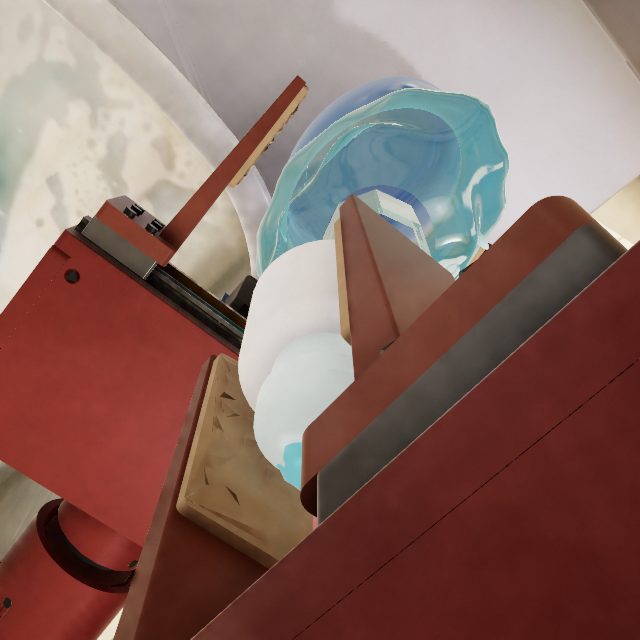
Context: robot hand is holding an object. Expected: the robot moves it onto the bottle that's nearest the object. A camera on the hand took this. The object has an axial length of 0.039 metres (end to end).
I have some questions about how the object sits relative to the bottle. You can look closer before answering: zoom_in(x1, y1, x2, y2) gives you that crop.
zoom_in(170, 130, 500, 460)
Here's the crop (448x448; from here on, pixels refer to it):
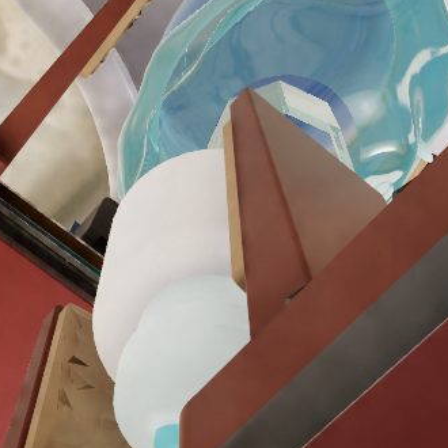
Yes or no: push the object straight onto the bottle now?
No. Swing the object's tail end 5 degrees closer to the camera, pivoting on its leading end. Move the object 10.6 mm right. Then slide it straight on.
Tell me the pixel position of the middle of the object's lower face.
(219, 252)
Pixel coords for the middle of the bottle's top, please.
(282, 180)
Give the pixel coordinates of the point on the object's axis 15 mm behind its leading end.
(219, 307)
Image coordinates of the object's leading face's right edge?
(330, 242)
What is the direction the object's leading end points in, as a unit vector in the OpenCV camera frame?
[0.01, -0.47, 0.88]
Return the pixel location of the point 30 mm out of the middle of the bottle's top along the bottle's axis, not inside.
(295, 246)
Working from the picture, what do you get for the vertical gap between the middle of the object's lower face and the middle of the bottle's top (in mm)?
28.2
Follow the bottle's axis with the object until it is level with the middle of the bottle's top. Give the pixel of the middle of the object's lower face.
(219, 190)
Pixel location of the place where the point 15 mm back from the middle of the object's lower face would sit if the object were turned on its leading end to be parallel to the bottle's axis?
(218, 297)
